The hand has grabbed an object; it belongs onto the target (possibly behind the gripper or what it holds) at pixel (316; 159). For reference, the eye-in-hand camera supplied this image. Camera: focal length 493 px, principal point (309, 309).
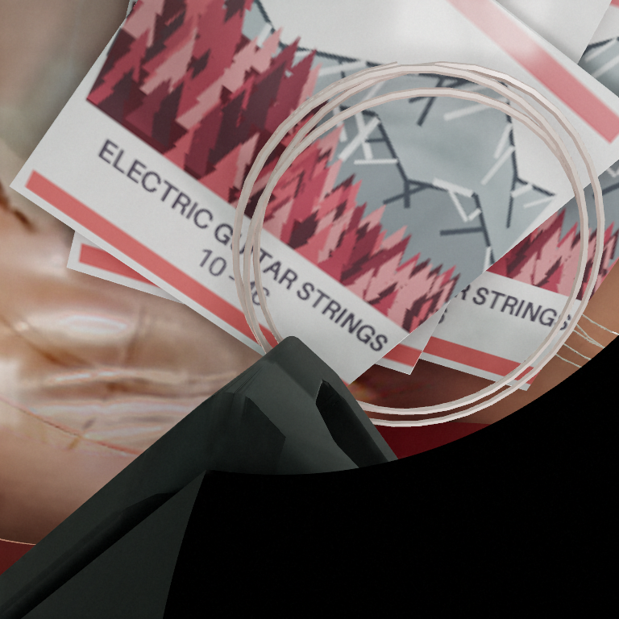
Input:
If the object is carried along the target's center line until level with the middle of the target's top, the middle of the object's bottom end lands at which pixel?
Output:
(397, 231)
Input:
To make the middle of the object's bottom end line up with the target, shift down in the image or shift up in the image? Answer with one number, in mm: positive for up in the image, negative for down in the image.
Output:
16.5
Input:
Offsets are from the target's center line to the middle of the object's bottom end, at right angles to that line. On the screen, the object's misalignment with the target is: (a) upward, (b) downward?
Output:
(b) downward
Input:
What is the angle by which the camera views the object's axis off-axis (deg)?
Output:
18°
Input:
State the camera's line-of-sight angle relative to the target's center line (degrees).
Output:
4°
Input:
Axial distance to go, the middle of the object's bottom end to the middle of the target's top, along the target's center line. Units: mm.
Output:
Unclear from nearly end-on: probably 21 to 34 mm. A side view would help.
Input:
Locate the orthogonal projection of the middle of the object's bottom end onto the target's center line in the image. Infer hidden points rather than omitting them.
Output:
(311, 167)
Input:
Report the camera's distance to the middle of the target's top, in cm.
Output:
11.8 cm
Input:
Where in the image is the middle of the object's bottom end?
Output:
(413, 257)
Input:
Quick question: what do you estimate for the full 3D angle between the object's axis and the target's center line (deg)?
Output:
1°
